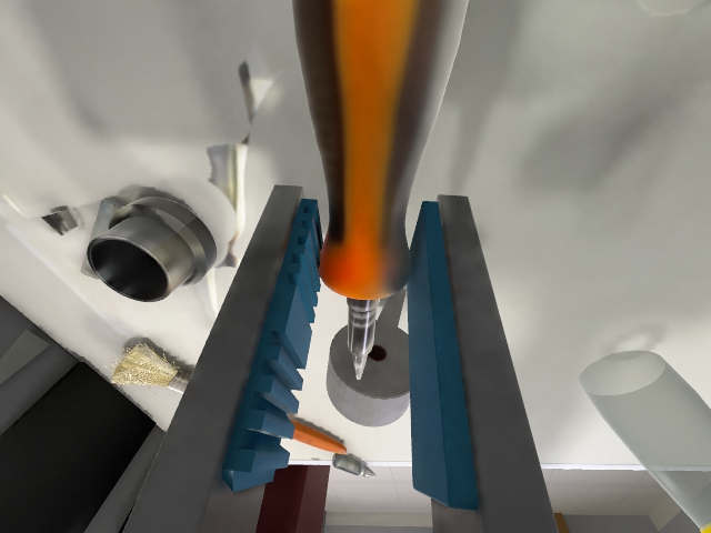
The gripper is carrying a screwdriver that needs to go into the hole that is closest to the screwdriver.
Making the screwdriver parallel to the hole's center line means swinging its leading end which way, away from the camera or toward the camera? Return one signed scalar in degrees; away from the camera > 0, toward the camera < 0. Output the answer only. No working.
-2
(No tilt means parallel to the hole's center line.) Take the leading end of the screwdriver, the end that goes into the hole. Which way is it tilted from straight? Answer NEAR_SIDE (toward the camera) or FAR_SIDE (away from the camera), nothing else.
FAR_SIDE
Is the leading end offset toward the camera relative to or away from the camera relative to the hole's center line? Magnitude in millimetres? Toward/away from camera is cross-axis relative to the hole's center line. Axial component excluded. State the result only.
toward, 17 mm
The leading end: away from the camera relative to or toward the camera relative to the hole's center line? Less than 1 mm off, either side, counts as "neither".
toward
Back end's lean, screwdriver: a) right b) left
b
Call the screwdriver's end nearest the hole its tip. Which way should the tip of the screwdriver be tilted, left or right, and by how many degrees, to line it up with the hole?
Left, 6 degrees
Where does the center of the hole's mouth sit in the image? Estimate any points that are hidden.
[376, 352]
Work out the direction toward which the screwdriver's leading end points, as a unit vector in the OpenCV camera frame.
[-0.02, 0.82, 0.56]
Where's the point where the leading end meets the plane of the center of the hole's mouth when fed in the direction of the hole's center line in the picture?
[356, 387]
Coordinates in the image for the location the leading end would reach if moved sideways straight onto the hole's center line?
[379, 343]
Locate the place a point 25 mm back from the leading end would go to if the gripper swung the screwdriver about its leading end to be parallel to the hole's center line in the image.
[370, 327]
